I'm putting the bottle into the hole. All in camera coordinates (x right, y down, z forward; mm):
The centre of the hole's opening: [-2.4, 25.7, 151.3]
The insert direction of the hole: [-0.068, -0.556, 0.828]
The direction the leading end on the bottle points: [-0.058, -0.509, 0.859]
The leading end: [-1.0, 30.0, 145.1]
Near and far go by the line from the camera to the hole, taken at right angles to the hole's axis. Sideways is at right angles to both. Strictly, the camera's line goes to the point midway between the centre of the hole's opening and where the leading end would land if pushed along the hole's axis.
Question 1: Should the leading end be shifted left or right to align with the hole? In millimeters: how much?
Left, 1 mm

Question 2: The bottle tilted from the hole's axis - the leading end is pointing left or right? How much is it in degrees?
Right, 0.4°

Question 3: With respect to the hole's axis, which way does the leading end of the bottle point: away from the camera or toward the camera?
Away
